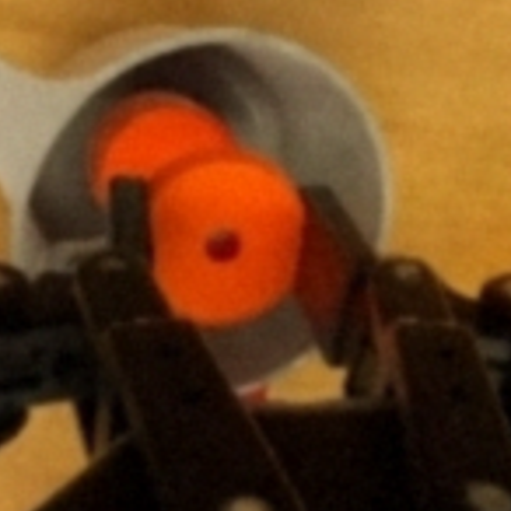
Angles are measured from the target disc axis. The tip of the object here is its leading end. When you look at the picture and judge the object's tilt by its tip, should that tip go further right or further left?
The tip should go further left.
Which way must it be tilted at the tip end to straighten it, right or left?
left
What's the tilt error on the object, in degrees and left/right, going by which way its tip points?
9.6° right
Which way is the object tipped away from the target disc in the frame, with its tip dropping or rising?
rising
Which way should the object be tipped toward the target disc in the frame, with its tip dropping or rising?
dropping
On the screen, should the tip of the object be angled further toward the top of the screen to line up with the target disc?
No
